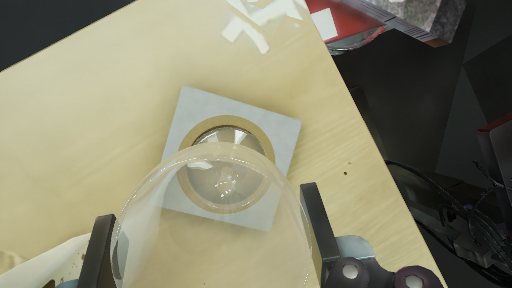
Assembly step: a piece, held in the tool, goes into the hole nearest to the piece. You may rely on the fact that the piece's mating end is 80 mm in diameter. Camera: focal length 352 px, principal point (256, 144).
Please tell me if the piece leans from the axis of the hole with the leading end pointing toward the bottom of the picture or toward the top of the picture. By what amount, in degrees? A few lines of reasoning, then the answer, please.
Leading end at (227, 168)
50 mm back along its center line: (225, 178)
If it were straight, that would be at (233, 178)
The difference has a component of 0.0 px toward the top of the picture
At about 1.19 px/mm, that's 0.0 / 1.19 = 0.0 mm
Its rear end leans asin(0.0 / 50) = 0° that way
Final answer: 0°
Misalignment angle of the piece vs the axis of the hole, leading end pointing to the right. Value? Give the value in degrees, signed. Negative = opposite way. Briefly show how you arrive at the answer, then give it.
Leading end at (227, 168)
50 mm back along its center line: (225, 178)
If it were straight, that would be at (233, 178)
The difference has a component of 8.0 px to the left
At about 1.21 px/mm, that's 8.0 / 1.21 = 6.6 mm
Its rear end leans asin(6.6 / 50) = 8° that way, so its leading end points to the right
Final answer: 8
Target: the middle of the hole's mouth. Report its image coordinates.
(226, 165)
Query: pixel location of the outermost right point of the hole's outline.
(266, 164)
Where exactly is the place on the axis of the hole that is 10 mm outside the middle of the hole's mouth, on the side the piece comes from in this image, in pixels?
(227, 166)
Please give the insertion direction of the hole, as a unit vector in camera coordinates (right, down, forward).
[-0.18, -0.09, 0.98]
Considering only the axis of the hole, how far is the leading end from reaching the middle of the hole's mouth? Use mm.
Can't tell exactly when looking along the axis: roughly 0 to 28 mm. A side view would settle it.
